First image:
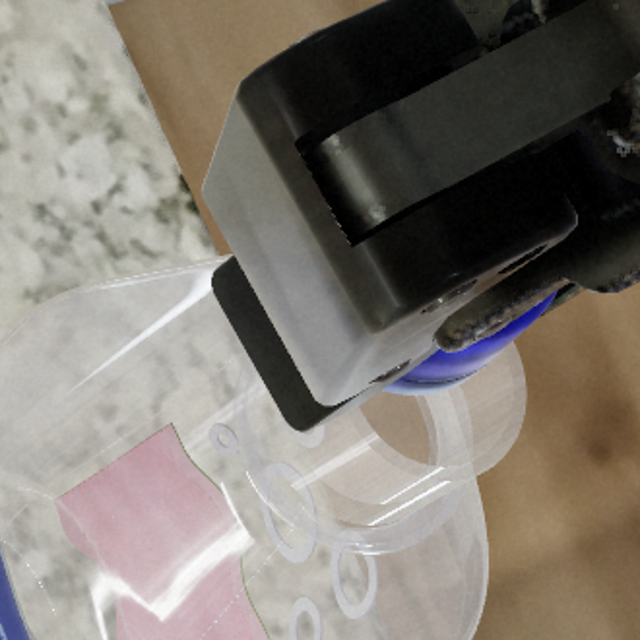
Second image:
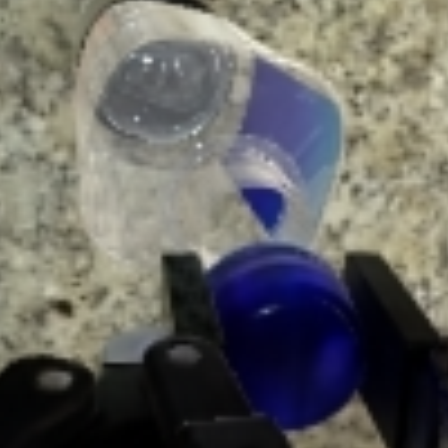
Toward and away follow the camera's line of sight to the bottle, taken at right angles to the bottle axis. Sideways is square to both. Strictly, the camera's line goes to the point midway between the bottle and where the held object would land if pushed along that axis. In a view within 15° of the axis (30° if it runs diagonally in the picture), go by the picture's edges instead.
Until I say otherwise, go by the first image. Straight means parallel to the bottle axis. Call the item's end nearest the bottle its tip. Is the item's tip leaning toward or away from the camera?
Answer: It's leaning toward the camera.

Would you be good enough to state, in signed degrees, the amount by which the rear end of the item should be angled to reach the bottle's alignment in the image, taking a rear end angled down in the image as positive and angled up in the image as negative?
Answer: +4°

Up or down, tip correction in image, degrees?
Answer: Up 4°

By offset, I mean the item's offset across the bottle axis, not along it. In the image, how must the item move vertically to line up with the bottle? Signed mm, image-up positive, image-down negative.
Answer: -12.9 mm

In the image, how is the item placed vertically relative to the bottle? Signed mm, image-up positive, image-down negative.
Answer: +12.9 mm

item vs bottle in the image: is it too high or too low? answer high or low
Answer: high
